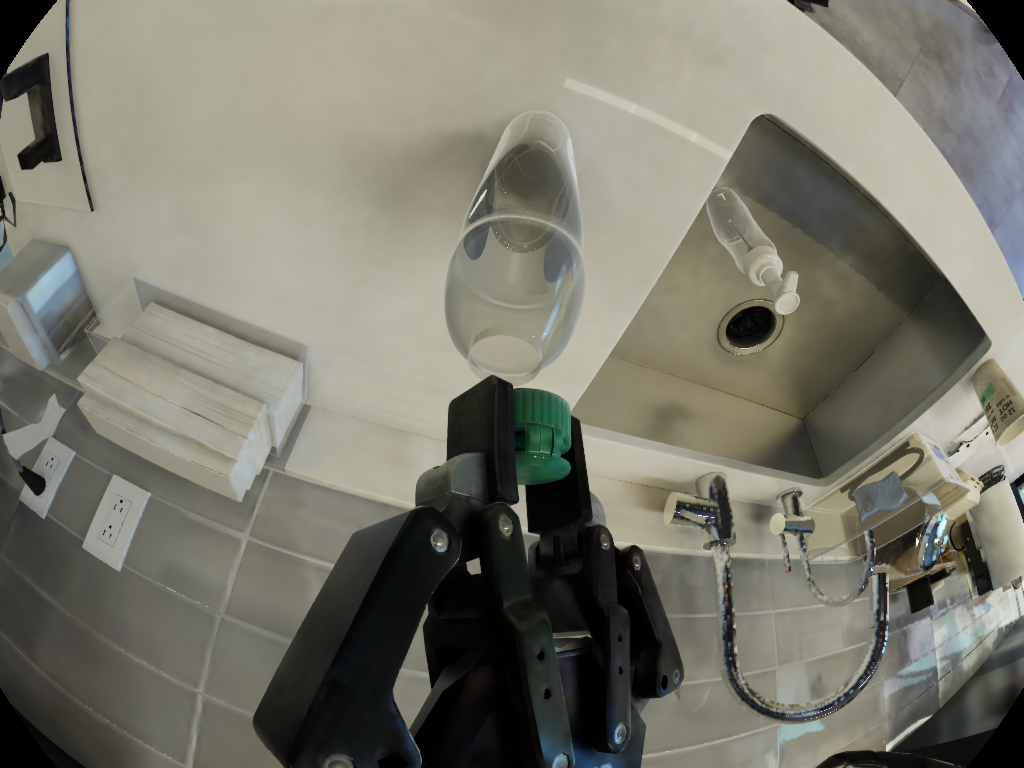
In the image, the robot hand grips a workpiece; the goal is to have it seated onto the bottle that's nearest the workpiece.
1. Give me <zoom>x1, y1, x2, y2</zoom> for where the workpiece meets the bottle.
<zoom>390, 240, 670, 520</zoom>
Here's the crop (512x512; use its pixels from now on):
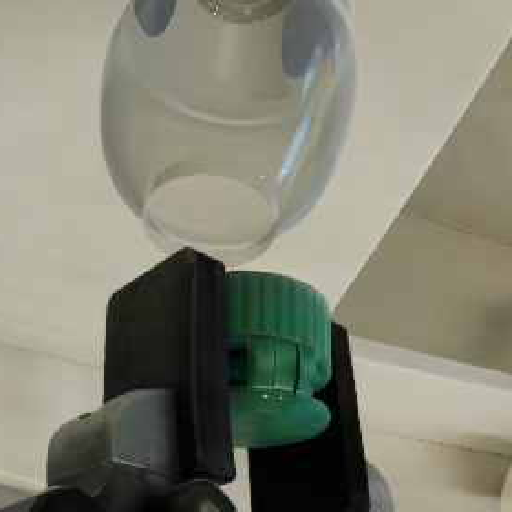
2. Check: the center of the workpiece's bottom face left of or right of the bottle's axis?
Right
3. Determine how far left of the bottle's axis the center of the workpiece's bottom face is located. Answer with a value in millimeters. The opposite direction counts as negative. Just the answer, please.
-8
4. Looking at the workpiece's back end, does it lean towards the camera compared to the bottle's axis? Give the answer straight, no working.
No
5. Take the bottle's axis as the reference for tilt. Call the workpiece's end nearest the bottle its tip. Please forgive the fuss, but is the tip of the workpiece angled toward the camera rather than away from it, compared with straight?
Yes
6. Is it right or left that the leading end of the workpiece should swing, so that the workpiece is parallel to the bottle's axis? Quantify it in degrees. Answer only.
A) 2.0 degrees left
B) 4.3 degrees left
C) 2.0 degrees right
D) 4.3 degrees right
D
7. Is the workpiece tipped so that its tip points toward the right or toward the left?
Its tip points toward the left.
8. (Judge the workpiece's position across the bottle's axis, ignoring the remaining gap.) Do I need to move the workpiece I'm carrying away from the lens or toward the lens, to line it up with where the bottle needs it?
I need to move it toward the lens.
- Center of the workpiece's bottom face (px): x=244, y=311
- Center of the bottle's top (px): x=211, y=207
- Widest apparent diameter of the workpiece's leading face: 170 px
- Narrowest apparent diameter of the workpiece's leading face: 76 px
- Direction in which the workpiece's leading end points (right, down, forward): [0.02, -0.87, 0.50]
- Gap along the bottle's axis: 14 mm
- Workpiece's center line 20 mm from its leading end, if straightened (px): x=235, y=411
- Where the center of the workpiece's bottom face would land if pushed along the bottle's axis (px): x=249, y=251
